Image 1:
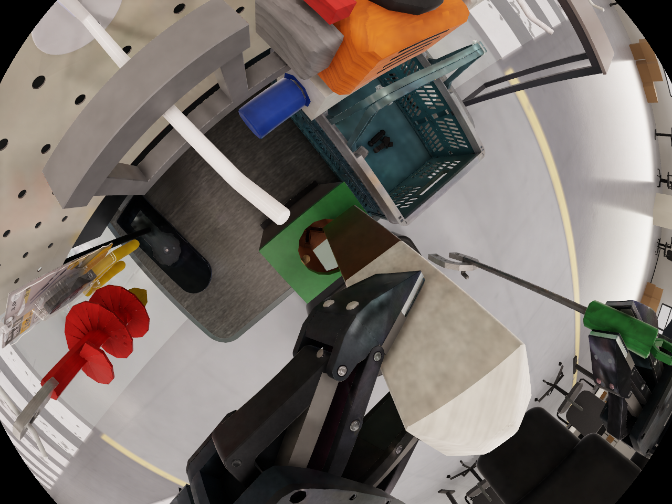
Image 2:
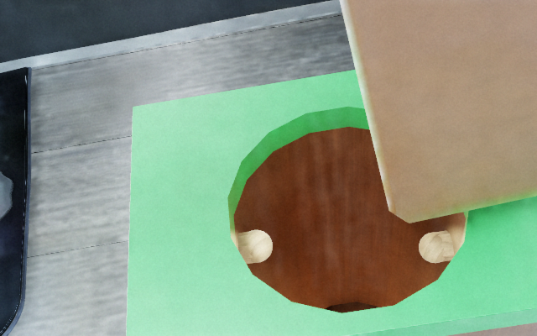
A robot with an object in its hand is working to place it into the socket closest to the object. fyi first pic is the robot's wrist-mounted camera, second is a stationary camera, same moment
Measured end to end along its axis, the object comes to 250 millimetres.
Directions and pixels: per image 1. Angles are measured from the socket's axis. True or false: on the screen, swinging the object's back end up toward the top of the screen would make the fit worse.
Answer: False
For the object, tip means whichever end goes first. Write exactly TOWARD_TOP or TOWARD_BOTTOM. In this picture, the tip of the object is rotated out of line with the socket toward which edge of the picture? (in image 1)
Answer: TOWARD_TOP
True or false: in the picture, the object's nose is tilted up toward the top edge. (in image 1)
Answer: True
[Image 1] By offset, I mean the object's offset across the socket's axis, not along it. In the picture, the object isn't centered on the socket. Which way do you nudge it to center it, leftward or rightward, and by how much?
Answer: Leftward, 22.2 mm
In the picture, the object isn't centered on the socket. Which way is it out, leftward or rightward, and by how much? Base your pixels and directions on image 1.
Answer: Rightward, 22.2 mm
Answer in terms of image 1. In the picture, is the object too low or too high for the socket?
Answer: It's too high in the picture.
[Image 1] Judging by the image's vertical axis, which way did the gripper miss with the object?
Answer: Up
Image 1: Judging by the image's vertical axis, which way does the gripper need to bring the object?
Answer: Down
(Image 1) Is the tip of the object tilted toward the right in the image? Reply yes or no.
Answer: yes
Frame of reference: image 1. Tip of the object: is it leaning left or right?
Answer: Right.
